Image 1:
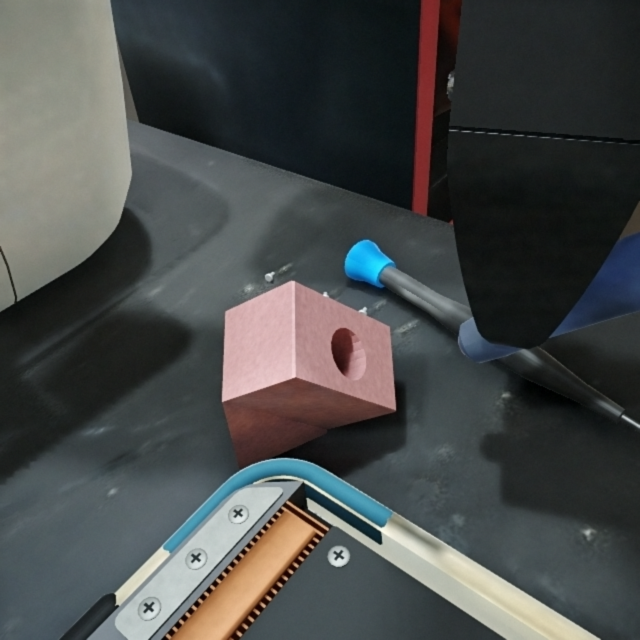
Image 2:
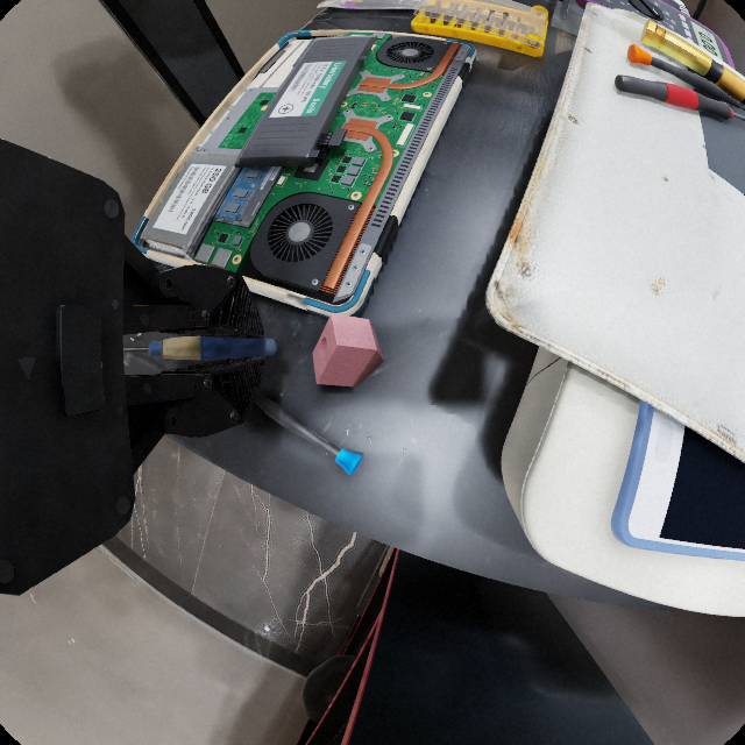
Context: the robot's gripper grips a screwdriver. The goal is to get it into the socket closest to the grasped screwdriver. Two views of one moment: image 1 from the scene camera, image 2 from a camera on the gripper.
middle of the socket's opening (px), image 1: (349, 353)
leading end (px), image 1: (463, 346)
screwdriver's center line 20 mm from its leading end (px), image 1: (548, 310)
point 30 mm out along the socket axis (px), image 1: (458, 316)
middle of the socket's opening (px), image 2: (323, 348)
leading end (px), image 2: (276, 347)
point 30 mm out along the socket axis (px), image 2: (272, 342)
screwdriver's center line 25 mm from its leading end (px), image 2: (233, 347)
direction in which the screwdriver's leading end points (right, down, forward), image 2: [0.87, -0.03, 0.49]
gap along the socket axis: 26.0 mm
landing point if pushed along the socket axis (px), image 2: (318, 351)
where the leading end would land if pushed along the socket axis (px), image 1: (369, 375)

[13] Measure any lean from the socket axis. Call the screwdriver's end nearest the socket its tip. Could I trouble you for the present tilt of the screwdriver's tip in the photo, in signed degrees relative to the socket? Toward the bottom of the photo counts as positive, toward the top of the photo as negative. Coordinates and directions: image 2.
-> -6°

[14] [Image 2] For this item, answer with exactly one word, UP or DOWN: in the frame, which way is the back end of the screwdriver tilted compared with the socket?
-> DOWN

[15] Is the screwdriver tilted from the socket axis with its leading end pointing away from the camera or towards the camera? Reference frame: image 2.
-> away

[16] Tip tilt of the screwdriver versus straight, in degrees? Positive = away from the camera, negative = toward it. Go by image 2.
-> +3°

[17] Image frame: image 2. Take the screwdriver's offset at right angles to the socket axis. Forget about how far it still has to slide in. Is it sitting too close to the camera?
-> No

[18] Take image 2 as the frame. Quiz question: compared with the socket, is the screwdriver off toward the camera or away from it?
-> Away from it

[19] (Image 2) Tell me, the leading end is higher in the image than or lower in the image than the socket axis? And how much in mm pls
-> 2.3 mm lower

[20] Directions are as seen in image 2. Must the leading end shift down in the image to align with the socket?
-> no

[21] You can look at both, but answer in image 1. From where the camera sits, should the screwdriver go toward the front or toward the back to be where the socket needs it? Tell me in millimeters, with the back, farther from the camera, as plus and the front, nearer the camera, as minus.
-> -5.4 mm

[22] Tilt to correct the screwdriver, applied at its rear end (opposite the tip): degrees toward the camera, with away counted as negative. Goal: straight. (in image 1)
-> 5°
